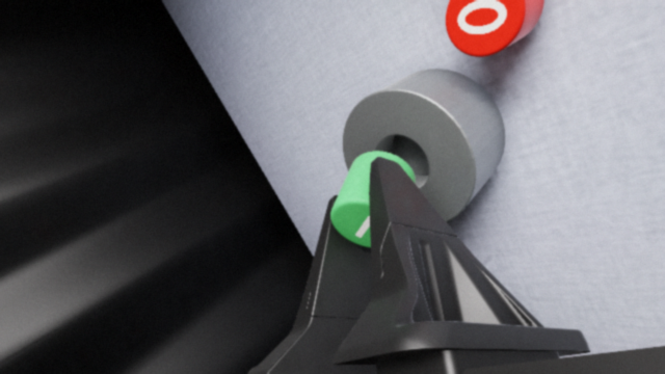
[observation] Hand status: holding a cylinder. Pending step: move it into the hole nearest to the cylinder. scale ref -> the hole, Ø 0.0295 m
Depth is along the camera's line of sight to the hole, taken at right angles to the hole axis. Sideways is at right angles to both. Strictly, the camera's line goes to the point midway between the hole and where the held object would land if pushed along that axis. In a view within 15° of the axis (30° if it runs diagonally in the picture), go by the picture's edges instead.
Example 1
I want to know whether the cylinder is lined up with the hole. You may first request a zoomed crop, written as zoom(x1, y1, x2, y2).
zoom(320, 90, 500, 270)
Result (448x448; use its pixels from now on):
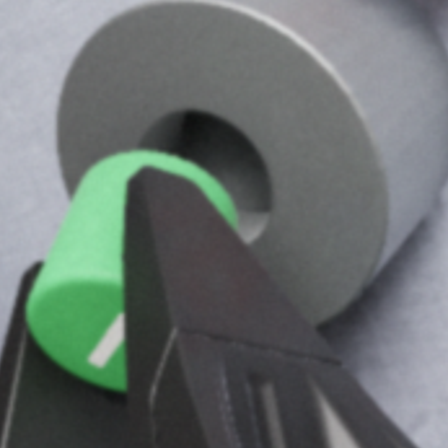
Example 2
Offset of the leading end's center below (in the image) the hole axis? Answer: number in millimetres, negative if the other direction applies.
-0.8
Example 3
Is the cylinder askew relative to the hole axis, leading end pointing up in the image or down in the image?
up
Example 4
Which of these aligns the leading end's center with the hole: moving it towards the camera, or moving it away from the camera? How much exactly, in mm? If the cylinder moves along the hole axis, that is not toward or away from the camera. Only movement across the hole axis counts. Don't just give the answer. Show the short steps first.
Leading end at (157, 211), hole at (200, 182)
Gap along the axis ≈ 20.2 mm
Pushed straight in, it lands at (214, 166)
Its miss has a component of 20.5 px towards the camera
Scale that way ≈ 4.19 px/mm
Offset = 20.5 / 4.19 = 4.9 mm
=> away, 4.9 mm
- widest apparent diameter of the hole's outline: 154 px
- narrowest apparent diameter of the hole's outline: 121 px
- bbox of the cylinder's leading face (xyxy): [79, 147, 239, 269]
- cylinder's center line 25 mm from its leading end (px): (118, 319)
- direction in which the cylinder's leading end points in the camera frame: [0.33, -0.69, 0.64]
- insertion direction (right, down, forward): [0.63, -0.44, 0.64]
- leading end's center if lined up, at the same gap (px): (143, 227)
